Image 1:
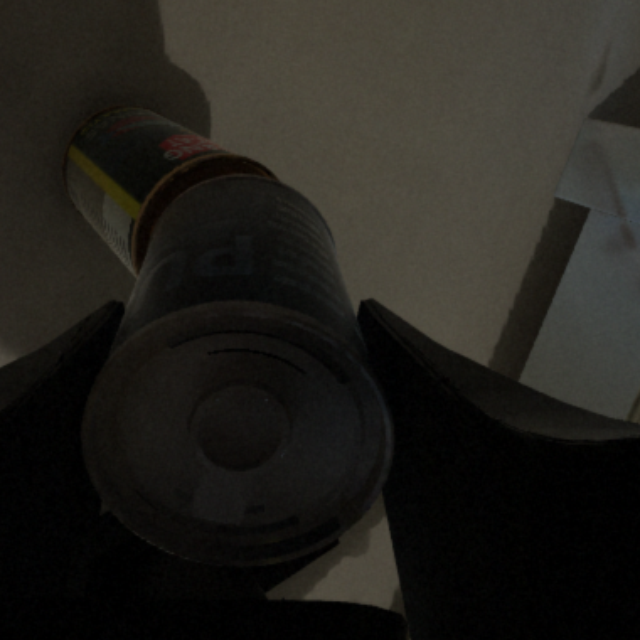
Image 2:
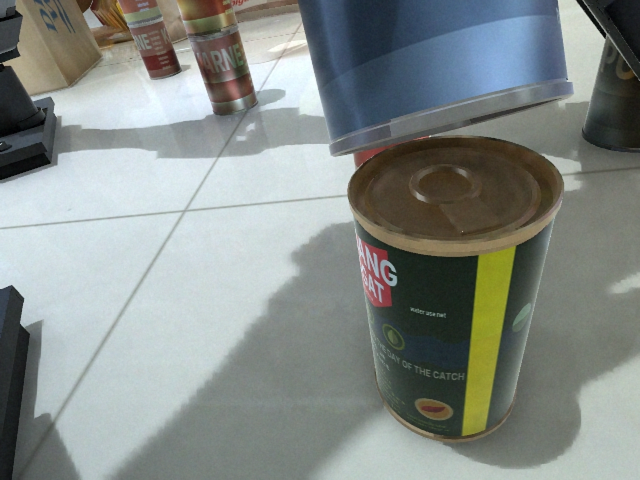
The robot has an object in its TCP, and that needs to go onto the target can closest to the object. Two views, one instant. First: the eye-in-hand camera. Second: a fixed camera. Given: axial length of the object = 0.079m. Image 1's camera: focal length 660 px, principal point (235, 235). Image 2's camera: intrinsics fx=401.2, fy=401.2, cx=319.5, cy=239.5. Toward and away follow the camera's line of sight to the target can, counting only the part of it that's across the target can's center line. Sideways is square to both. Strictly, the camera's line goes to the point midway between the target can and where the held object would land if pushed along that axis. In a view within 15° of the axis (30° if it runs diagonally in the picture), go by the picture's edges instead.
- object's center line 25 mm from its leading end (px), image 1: (240, 305)
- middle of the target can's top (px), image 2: (447, 178)
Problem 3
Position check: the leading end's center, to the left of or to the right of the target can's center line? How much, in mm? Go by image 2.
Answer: left, 1.8 mm
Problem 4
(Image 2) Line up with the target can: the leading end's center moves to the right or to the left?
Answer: right
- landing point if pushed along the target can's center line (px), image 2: (440, 181)
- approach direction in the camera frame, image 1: [-0.45, -0.33, 0.83]
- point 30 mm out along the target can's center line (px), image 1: (267, 280)
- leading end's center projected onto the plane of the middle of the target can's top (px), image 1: (220, 248)
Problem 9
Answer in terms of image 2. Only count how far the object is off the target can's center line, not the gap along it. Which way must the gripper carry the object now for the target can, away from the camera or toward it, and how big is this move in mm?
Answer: Away from the camera, 1.5 mm.
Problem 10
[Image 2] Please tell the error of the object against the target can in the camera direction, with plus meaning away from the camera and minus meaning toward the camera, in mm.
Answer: -1.5 mm
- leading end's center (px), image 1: (241, 265)
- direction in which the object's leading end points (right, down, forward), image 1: [0.02, -0.35, 0.94]
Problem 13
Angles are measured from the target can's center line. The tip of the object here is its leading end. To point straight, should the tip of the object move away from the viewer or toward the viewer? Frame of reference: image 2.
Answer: away
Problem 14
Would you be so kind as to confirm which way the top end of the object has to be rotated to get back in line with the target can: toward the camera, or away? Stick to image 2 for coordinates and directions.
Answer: Toward
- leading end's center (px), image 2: (441, 130)
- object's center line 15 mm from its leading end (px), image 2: (429, 65)
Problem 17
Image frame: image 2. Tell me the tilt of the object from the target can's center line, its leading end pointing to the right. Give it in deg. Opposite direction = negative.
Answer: 11
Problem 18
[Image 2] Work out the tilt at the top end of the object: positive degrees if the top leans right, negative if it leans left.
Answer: -11°
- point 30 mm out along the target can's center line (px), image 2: (451, 56)
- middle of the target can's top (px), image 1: (218, 241)
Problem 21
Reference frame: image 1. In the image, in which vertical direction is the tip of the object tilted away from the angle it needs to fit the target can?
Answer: Up
